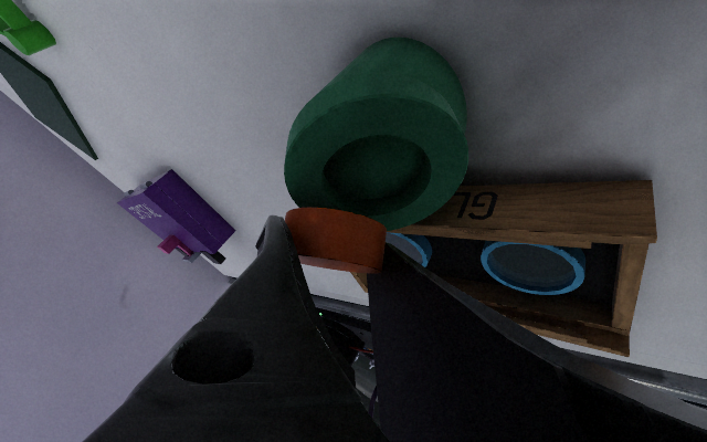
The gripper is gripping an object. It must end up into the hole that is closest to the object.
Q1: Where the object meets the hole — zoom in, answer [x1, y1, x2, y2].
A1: [220, 60, 510, 350]
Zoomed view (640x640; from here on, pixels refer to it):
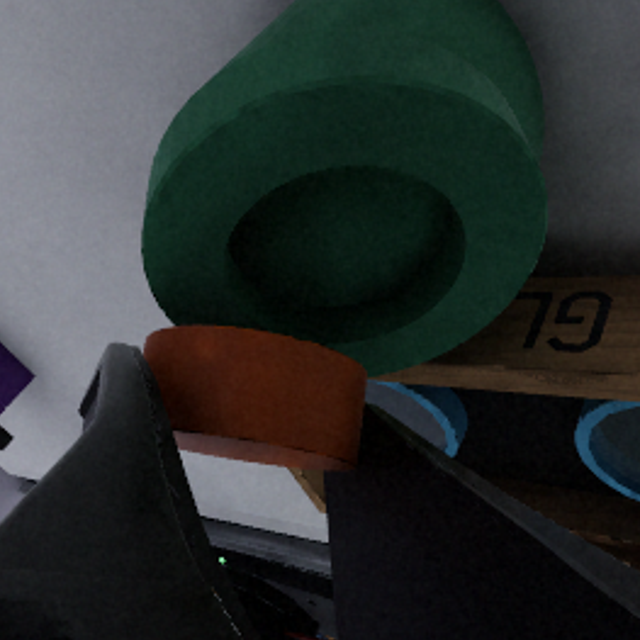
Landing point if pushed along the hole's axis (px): (256, 320)
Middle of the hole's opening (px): (344, 267)
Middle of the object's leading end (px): (257, 360)
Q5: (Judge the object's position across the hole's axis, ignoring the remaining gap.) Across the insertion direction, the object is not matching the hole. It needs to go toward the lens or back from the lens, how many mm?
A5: Toward the lens, 11 mm.
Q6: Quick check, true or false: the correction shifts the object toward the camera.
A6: True
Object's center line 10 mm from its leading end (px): (247, 420)
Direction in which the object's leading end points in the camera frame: [0.15, -0.96, 0.25]
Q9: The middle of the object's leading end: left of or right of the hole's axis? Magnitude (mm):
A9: 15 mm left
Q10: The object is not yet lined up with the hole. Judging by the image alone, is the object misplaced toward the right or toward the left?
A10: Toward the left
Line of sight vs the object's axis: 77°
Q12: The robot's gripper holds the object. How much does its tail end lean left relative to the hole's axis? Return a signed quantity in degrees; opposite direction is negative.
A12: 13
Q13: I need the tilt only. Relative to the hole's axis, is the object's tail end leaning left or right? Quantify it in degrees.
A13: 13° left
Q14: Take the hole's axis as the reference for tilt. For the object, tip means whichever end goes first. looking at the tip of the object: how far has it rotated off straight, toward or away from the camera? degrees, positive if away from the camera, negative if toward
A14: -23°
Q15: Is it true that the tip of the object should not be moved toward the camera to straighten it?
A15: Yes
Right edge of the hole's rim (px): (464, 257)
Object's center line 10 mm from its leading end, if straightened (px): (258, 412)
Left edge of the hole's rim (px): (224, 277)
